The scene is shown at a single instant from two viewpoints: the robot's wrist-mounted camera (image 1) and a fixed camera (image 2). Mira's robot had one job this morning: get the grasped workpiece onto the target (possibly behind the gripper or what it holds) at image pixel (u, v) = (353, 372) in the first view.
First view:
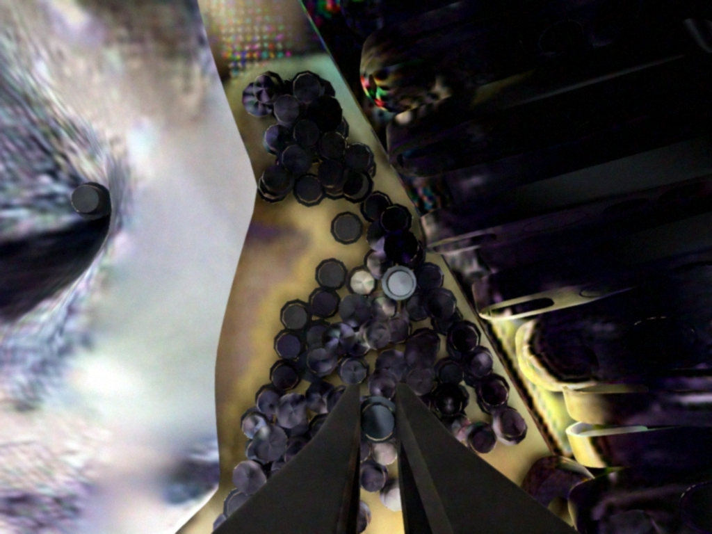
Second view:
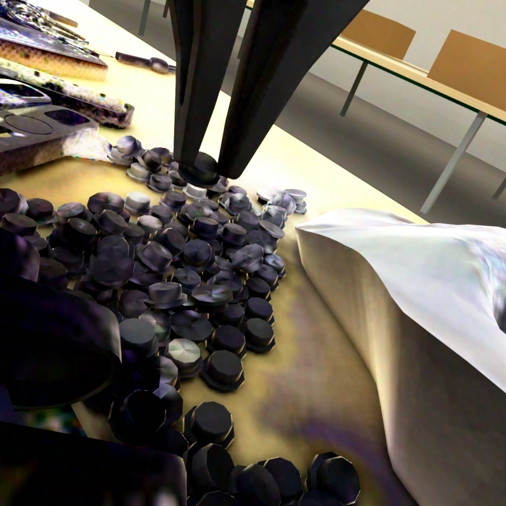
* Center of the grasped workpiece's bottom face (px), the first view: (377,418)
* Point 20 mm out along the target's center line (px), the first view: (355,390)
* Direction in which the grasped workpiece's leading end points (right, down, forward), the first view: [0.01, 0.19, 0.98]
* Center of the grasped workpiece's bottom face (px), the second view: (197,173)
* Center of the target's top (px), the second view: (187,275)
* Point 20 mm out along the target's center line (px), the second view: (204,225)
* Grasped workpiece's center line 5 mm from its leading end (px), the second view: (203,160)
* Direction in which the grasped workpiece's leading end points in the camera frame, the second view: [-0.41, 0.66, 0.63]
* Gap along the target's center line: 35.2 mm
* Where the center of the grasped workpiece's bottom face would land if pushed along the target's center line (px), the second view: (169,267)
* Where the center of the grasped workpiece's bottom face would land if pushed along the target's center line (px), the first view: (369,380)
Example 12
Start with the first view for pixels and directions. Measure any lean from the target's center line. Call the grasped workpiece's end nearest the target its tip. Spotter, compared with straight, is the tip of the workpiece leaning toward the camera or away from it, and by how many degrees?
Away from the camera, 13°
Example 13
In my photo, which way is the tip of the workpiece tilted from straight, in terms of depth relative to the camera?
Away from the camera
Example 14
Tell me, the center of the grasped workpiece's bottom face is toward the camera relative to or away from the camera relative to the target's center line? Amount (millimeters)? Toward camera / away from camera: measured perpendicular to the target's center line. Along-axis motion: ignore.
Away, 4.1 mm
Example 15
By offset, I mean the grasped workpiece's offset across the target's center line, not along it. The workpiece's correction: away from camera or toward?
Toward the camera.
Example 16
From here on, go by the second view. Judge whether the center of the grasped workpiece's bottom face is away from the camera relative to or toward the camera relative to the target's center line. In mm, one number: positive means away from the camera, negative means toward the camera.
1.7
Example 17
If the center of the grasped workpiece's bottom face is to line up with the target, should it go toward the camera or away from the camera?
Toward
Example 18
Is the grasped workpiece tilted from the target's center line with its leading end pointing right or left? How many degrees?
Left, 6°
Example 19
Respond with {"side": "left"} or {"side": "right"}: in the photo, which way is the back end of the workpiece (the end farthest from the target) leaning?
{"side": "right"}
